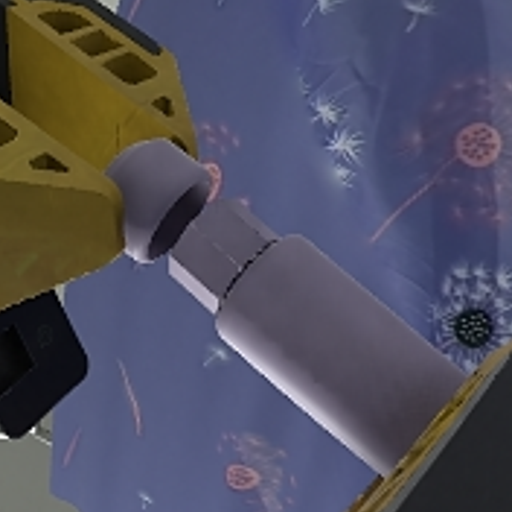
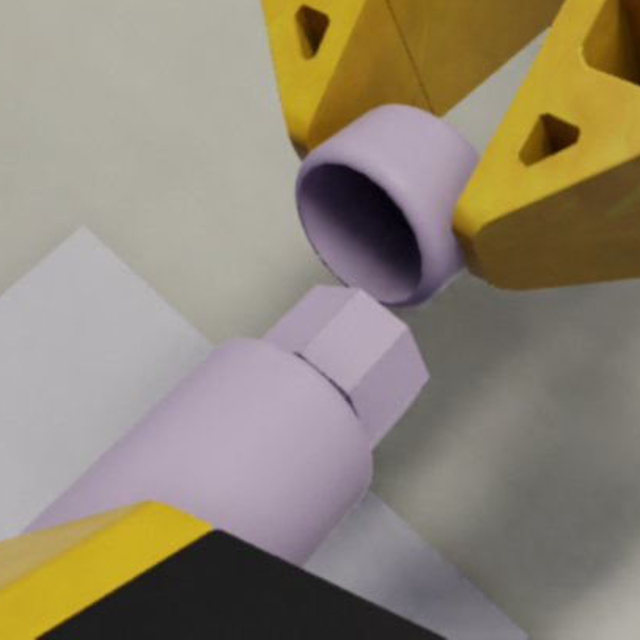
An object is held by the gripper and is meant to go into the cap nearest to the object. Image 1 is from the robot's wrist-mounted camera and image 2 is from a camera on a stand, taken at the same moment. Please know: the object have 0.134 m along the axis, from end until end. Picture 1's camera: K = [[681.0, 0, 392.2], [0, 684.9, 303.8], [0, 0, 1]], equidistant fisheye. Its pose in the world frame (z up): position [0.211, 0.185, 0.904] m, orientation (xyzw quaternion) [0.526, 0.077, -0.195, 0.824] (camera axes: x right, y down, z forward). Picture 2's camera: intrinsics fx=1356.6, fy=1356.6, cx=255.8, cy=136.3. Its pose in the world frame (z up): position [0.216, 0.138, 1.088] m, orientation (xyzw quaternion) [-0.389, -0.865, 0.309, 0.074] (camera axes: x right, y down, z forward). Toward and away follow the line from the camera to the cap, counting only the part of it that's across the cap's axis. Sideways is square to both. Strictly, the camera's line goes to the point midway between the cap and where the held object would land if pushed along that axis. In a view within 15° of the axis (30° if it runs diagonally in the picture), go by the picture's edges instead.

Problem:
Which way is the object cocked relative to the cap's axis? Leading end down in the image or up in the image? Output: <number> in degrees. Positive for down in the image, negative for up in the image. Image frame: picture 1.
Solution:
-3.7
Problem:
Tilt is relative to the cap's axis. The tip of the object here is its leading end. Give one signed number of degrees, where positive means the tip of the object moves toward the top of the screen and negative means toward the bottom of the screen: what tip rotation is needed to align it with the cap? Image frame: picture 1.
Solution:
-3.7
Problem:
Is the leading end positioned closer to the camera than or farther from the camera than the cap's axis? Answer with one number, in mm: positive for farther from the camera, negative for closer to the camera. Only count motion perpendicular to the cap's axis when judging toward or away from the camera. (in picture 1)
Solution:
-10
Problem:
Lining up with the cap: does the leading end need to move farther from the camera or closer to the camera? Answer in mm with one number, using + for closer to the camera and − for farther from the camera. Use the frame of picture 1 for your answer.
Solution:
-10
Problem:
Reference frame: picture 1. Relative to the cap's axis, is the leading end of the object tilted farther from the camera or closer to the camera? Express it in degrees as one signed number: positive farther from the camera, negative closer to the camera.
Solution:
+5.1
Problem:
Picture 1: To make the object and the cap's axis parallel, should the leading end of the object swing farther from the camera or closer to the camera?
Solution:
closer
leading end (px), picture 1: (201, 235)
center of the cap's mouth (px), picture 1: (178, 220)
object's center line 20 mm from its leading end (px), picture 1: (288, 311)
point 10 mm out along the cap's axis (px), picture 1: (219, 251)
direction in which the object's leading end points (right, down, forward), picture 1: [-0.77, -0.64, 0.06]
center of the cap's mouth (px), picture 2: (358, 233)
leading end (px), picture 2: (363, 345)
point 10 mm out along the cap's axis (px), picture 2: (299, 279)
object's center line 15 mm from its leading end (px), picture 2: (281, 432)
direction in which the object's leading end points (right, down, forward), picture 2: [0.61, -0.51, 0.61]
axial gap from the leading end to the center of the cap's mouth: 8 mm
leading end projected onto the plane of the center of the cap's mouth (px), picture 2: (408, 306)
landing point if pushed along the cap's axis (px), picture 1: (167, 208)
